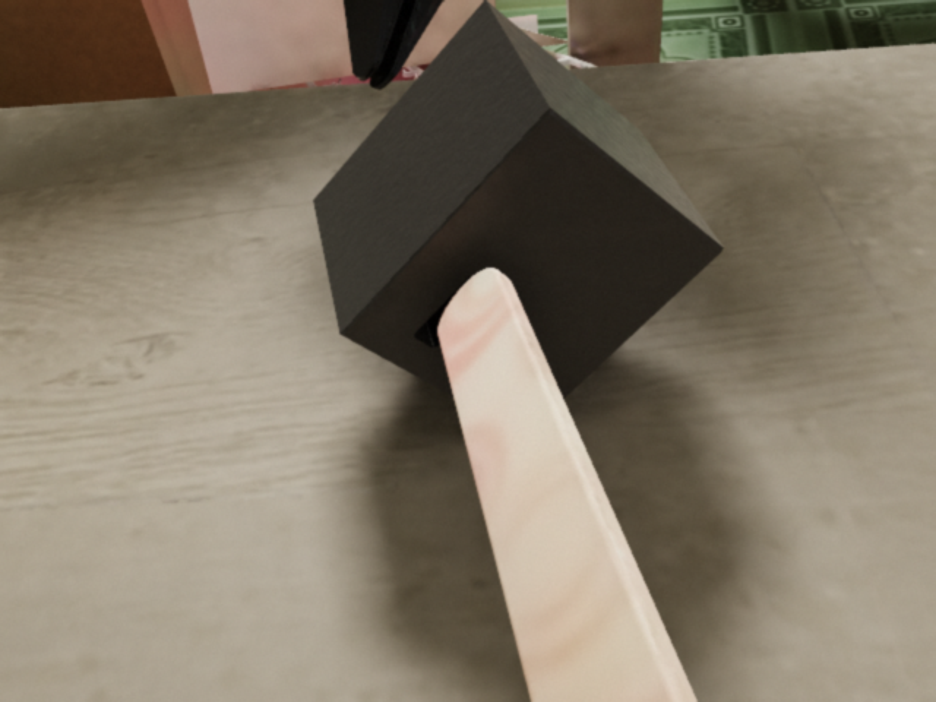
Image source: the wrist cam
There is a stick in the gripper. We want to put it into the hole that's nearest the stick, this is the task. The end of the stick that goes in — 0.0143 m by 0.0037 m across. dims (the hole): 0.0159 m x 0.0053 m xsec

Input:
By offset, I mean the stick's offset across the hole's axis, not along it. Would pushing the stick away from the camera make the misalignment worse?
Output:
No
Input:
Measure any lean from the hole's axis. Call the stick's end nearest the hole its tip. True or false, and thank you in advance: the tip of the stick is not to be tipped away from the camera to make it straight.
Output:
True
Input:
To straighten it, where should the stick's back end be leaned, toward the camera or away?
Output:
It should be leaned away from the camera.
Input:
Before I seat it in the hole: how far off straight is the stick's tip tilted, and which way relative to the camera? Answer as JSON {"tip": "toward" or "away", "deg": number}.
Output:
{"tip": "away", "deg": 13.6}
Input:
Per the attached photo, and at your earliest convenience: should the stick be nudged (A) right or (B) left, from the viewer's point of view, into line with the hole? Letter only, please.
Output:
B
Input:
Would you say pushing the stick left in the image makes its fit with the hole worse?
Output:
No
